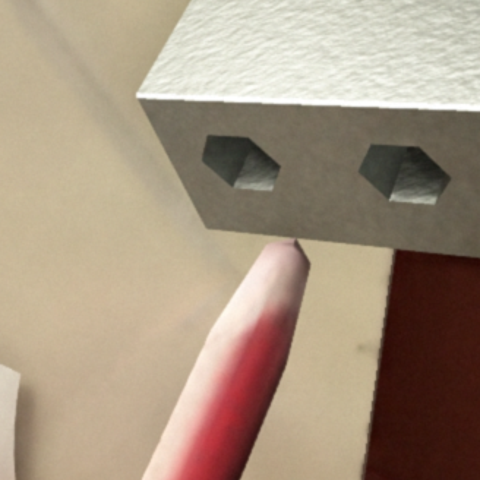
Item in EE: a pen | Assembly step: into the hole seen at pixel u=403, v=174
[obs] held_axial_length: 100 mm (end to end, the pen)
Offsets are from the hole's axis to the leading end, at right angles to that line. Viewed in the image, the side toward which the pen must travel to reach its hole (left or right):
Right
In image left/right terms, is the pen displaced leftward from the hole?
Yes
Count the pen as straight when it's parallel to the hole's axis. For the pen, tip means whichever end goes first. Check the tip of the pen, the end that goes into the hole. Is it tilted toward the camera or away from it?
Toward the camera
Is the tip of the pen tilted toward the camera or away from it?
toward
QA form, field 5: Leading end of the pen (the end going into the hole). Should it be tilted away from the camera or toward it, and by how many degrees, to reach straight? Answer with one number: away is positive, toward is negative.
3°
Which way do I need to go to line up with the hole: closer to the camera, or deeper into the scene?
Closer to the camera.
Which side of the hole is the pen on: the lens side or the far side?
the far side
